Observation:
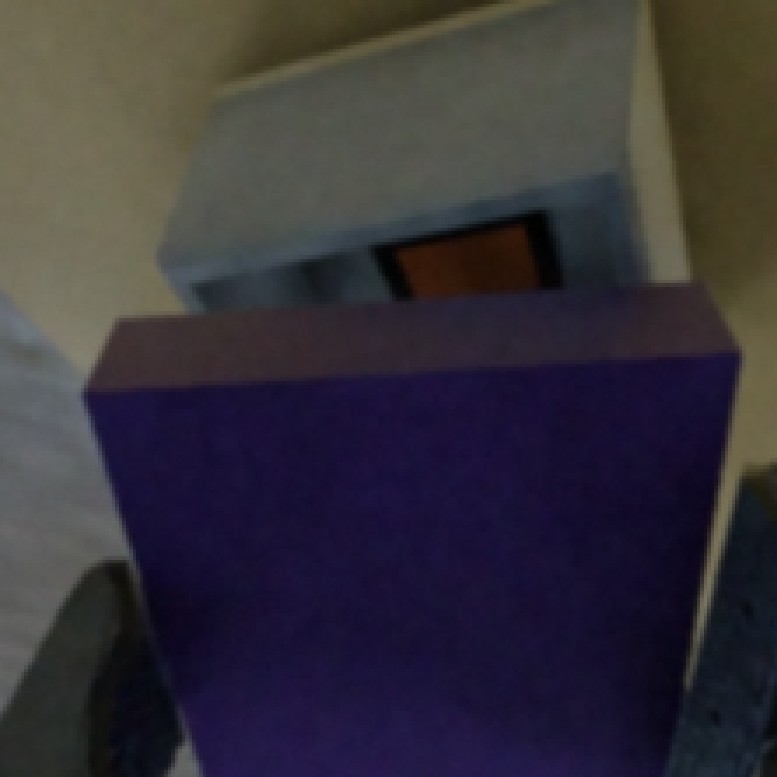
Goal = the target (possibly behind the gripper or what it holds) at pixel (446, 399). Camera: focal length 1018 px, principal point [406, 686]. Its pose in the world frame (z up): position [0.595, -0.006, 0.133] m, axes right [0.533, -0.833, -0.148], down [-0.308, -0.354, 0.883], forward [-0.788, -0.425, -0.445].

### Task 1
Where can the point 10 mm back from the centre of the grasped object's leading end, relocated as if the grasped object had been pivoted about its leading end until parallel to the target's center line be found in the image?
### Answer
[412, 603]

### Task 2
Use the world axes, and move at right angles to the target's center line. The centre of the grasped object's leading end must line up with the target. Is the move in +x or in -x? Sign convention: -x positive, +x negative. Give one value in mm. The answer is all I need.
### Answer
-6.7

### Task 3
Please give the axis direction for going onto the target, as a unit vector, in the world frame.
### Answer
[0.00, 0.00, -1.00]

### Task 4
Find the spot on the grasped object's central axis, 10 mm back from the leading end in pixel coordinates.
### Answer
[424, 587]

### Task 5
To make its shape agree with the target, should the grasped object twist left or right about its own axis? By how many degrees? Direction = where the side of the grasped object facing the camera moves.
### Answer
15° left

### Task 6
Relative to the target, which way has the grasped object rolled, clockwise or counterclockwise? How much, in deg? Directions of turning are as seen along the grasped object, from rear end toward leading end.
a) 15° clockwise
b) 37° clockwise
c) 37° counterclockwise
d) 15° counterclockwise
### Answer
a

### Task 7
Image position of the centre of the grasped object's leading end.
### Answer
[423, 540]

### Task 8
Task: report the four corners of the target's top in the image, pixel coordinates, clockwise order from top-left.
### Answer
[151, 268], [624, 161], [692, 508], [339, 542]

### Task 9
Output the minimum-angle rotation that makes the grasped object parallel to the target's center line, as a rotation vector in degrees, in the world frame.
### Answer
[4, -20, 0]

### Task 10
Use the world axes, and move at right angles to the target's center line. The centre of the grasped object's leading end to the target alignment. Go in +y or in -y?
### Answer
+y

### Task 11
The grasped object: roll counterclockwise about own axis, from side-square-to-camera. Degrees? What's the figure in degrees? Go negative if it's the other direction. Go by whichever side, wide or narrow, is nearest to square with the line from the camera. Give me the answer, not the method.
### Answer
3

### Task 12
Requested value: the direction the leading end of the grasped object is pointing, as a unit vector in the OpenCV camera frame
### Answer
[0.01, -0.69, 0.72]

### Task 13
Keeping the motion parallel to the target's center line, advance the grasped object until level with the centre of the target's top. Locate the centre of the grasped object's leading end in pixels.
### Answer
[441, 436]

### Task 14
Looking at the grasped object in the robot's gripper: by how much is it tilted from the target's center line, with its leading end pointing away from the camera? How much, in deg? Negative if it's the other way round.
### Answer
20

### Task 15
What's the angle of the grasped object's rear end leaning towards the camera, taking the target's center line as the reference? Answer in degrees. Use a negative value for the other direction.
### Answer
20

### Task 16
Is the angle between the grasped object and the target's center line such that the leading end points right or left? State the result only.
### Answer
Left

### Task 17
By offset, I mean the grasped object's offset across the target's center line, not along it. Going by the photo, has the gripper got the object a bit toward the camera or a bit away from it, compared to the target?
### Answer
A bit away from the camera, 7.6 mm.
